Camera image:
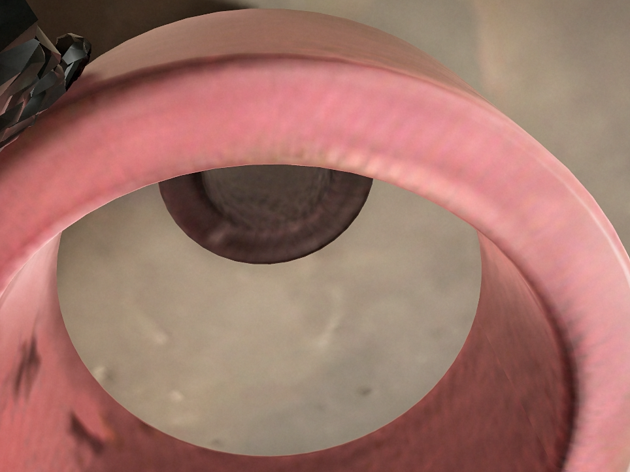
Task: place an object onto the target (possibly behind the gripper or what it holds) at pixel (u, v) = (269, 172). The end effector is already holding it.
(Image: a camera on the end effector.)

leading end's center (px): (274, 290)
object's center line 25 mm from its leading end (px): (275, 420)
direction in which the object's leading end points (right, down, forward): [-0.08, -0.40, 0.91]
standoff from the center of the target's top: 4.9 mm
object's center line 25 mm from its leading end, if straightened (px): (302, 433)
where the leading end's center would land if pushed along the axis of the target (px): (270, 270)
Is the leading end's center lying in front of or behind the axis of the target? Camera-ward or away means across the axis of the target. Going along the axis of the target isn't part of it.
behind
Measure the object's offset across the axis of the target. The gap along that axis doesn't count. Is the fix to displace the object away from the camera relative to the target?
No
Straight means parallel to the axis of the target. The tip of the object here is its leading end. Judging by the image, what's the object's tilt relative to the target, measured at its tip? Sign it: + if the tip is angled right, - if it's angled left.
5°
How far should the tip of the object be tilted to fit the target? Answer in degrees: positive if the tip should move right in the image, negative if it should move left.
-5°
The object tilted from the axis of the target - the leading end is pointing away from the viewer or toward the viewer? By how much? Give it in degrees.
away, 5°
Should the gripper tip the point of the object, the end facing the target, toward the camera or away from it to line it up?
Toward the camera
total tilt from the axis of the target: 7°
